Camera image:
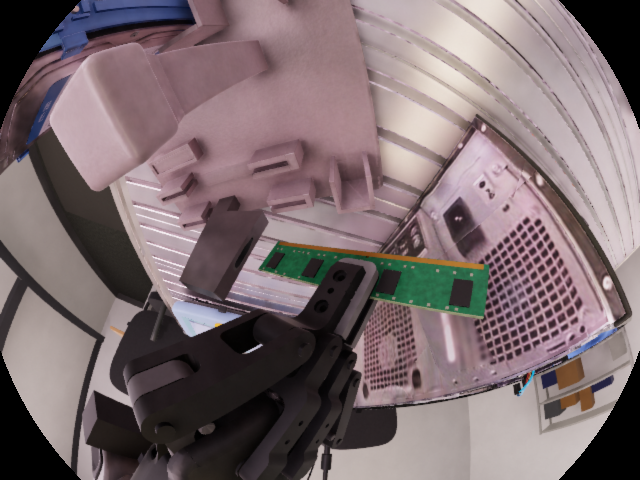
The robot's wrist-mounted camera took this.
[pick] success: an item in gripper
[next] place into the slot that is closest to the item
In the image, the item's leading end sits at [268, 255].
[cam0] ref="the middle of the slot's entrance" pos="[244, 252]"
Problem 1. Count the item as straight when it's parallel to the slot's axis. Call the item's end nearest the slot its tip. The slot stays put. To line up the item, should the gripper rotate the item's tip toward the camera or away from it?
Rotate the tip 14.8° toward the camera.

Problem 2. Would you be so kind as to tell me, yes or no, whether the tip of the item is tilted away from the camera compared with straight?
Yes

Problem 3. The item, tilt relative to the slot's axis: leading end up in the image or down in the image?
up

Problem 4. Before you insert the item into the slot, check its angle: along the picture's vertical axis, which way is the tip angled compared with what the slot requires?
Up

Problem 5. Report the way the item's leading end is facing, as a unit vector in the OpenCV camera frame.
[-0.79, -0.08, 0.61]

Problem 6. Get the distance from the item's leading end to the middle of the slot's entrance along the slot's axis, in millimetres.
20.9 mm

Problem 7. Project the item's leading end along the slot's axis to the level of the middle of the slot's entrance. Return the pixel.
[246, 252]

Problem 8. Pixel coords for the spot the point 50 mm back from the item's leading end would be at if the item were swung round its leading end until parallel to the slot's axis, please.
[336, 263]

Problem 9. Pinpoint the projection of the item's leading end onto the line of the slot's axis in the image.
[266, 255]

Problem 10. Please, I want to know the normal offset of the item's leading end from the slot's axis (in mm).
2.3 mm
